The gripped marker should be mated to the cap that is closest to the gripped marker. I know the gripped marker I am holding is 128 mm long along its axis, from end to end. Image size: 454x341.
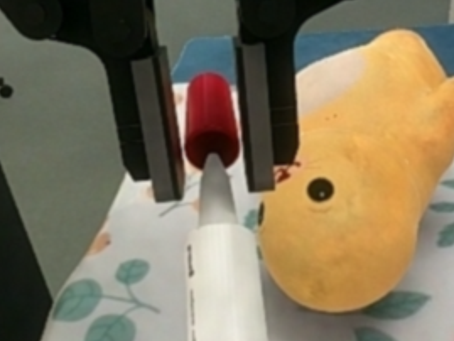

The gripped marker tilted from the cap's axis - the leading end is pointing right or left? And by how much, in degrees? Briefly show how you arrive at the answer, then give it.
Leading end at (212, 155)
30 mm back along its center line: (220, 254)
If it were straight, that would be at (217, 227)
The difference has a component of 1.4 px right
At about 4.16 px/mm, that's 1.4 / 4.16 = 0.3 mm
Its tail end leans asin(0.3 / 30) = 1° that way, so its leading end points left
Answer: Left, 1°
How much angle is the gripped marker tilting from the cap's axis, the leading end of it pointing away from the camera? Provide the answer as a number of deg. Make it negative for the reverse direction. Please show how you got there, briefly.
Leading end at (212, 155)
30 mm back along its center line: (220, 254)
If it were straight, that would be at (217, 227)
The difference has a component of 33.1 px farther from the camera
At about 3.11 px/mm, that's 33.1 / 3.11 = 10.6 mm
Its tail end leans asin(10.6 / 30) = 21° that way, so its leading end points closer to the camera
Answer: -21
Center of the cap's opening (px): (212, 151)
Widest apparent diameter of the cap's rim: 48 px
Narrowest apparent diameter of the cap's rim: 40 px
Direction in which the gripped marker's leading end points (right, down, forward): [-0.03, -0.79, 0.61]
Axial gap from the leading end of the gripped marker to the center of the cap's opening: 3.0 mm
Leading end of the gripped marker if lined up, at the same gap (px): (212, 157)
